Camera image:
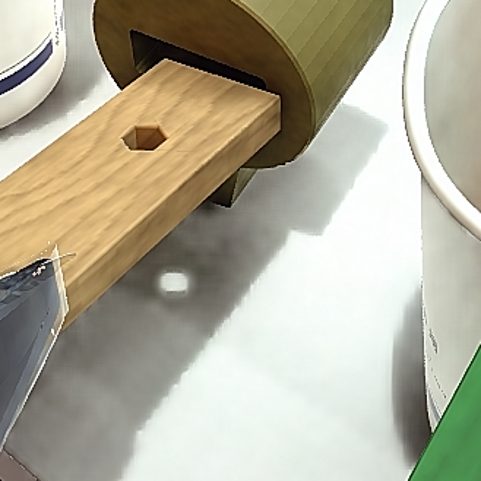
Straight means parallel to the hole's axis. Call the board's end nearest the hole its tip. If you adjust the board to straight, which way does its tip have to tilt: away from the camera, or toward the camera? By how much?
Toward the camera, 10 degrees

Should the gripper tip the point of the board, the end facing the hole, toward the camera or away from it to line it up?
Toward the camera

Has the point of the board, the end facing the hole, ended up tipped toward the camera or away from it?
Away from it

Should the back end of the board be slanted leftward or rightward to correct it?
It should be slanted rightward.

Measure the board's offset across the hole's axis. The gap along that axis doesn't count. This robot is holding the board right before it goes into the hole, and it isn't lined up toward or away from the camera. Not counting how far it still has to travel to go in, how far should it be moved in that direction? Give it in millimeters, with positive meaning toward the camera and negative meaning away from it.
-2.7 mm

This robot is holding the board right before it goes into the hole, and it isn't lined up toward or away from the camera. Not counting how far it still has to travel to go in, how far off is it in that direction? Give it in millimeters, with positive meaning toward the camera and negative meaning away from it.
+2.7 mm

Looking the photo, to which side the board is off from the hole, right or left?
Right

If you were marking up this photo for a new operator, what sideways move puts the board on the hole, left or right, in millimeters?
Left, 5.7 mm

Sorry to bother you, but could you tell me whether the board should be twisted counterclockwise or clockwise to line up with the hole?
Clockwise
